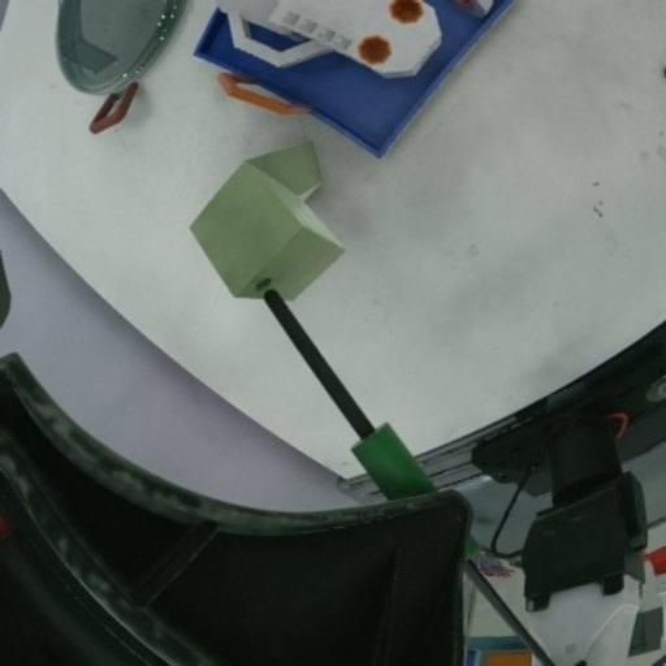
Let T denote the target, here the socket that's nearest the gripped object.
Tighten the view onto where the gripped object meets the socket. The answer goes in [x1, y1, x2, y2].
[210, 250, 350, 390]
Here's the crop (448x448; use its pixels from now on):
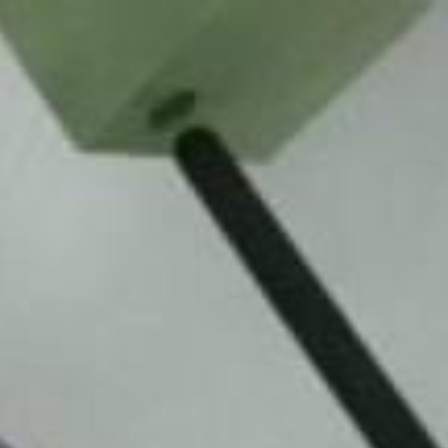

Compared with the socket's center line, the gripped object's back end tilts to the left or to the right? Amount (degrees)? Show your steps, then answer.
Leading end at [185, 132]
30 mm back along its center line: [331, 343]
If it were straight, that would be at [338, 340]
The difference has a component of 7.8 px to the left
At about 9.35 px/mm, that's 7.8 / 9.35 = 0.8 mm
Its back end leans asin(0.8 / 30) = 2° that way, so its leading end points to the right
Answer: 2 degrees left

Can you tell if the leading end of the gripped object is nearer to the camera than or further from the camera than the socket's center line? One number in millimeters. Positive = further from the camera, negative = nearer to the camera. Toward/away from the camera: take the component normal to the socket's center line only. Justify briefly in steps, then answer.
Leading end at [185, 132], socket at [172, 110]
Gap along the axis ≈ 2.0 mm
Pushed straight in, it lands at [176, 119]
Its miss has a component of 9.6 px further from the camera
Scale that way ≈ 3.58 px/mm
Offset = 9.6 / 3.58 = 2.7 mm
Answer: 2.7

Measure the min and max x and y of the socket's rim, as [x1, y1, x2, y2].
[147, 89, 198, 130]

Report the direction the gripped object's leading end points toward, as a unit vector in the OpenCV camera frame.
[-0.58, -0.79, 0.23]
